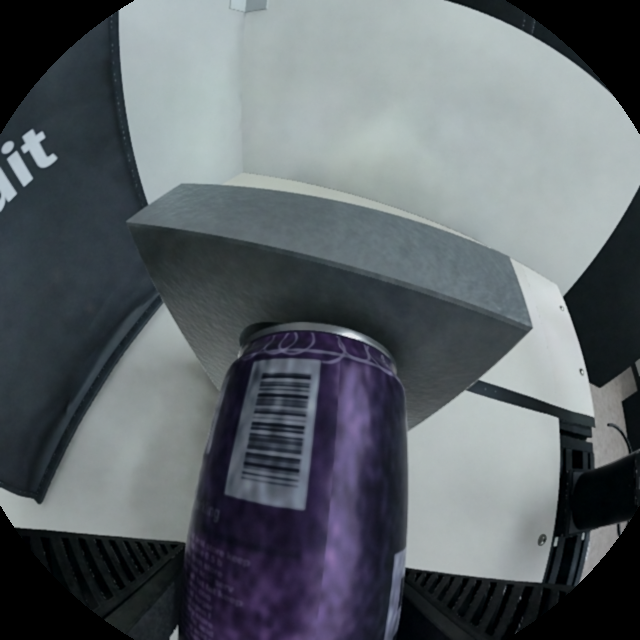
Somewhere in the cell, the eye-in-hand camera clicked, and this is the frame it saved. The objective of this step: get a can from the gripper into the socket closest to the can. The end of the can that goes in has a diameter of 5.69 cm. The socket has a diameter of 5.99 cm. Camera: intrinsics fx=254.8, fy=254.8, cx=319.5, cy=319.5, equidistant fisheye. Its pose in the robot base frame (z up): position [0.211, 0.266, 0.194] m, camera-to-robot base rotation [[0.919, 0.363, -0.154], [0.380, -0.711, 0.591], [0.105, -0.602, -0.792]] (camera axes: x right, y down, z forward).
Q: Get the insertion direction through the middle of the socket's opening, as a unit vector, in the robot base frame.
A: [-0.07, 1.00, 0.00]
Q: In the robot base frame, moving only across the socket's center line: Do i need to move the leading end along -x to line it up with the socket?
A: Yes
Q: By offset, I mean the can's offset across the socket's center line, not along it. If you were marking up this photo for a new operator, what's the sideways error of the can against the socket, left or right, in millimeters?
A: Right, 5 mm
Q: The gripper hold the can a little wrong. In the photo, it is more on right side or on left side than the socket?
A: Right side
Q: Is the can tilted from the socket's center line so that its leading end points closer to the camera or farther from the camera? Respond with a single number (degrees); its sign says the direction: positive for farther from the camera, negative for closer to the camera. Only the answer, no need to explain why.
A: +4
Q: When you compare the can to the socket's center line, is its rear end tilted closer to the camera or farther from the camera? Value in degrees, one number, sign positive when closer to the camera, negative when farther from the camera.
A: +4
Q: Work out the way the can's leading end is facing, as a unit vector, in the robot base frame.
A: [-0.29, 0.96, -0.04]
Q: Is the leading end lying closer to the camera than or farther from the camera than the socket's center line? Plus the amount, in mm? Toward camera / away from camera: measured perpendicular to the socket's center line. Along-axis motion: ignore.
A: 20 mm closer
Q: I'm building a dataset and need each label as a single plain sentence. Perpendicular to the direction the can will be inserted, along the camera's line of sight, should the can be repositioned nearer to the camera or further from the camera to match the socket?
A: It should be repositioned further from the camera.
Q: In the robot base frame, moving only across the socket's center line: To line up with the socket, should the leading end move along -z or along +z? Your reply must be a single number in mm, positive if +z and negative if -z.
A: -19
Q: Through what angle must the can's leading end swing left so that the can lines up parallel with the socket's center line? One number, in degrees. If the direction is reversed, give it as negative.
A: -13
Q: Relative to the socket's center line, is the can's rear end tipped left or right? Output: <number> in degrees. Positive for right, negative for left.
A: +13
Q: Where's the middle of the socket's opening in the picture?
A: (303, 370)
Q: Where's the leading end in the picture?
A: (316, 369)
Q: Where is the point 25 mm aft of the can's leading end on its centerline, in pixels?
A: (308, 442)
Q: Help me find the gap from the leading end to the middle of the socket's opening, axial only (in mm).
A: 7
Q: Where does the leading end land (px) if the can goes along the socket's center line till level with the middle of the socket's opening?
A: (323, 352)
